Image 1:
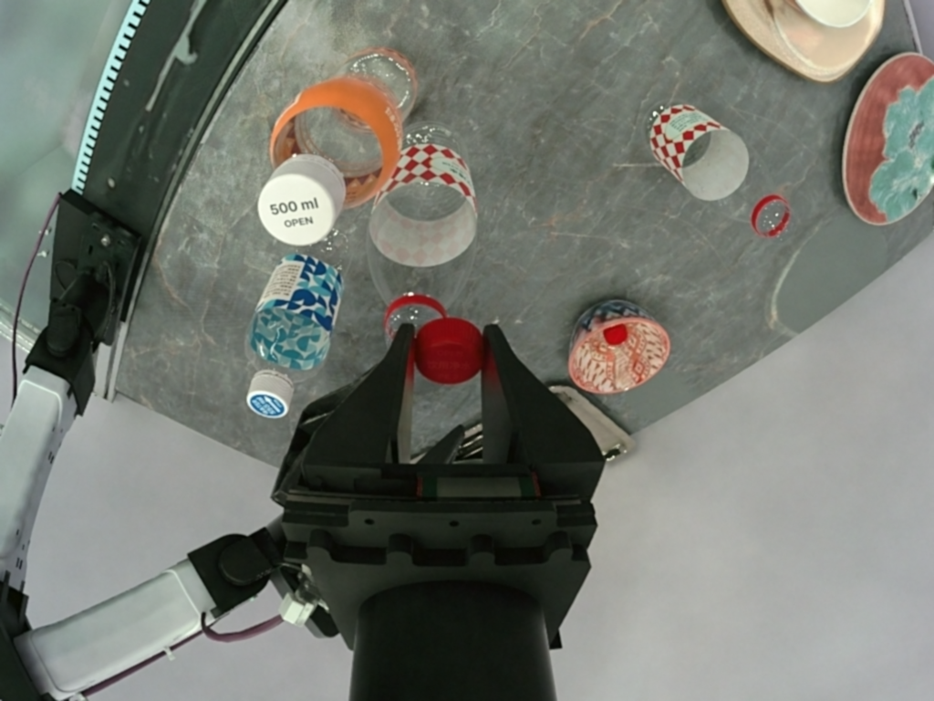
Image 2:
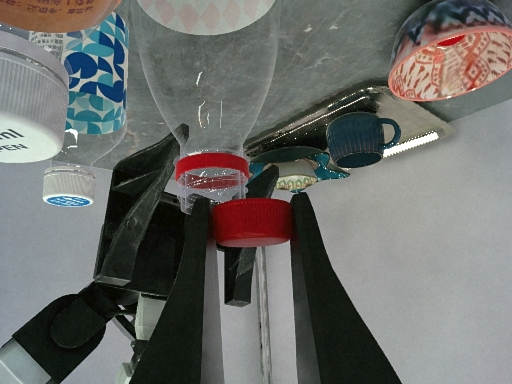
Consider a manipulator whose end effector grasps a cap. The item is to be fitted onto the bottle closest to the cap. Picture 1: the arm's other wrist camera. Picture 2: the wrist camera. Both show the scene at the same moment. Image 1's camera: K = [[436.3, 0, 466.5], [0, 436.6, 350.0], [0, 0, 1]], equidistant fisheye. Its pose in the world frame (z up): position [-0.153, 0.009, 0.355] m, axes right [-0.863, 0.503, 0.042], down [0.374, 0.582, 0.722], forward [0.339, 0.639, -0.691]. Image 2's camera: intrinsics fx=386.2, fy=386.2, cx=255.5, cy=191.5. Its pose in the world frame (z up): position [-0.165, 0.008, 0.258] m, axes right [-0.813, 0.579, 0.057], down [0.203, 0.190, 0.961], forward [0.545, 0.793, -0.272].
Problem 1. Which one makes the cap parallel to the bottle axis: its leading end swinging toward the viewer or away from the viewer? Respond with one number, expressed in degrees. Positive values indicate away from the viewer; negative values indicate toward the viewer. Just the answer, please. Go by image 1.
0
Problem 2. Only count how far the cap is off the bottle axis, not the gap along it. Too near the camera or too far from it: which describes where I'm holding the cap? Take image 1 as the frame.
Too near the camera.
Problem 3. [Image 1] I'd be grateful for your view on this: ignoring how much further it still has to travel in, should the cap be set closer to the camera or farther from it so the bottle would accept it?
farther
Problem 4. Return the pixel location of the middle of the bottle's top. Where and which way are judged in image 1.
(414, 345)
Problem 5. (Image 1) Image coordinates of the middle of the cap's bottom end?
(449, 342)
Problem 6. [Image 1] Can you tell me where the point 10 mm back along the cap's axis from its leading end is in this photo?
(449, 360)
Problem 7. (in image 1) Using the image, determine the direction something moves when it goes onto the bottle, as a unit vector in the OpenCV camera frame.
[-0.04, -0.72, 0.69]
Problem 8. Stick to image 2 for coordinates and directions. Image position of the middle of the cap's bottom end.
(252, 207)
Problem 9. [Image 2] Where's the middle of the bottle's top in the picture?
(213, 209)
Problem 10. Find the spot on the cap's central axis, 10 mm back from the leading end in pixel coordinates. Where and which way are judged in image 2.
(253, 235)
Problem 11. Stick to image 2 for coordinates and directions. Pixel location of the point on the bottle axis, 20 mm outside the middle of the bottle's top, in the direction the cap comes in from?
(215, 263)
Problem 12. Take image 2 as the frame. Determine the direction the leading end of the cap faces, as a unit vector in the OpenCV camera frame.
[-0.05, -0.96, 0.27]
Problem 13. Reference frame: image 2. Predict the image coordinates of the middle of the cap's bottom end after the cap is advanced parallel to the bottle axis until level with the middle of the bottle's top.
(252, 204)
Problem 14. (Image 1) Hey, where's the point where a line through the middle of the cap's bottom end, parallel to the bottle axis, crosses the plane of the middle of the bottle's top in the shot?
(449, 340)
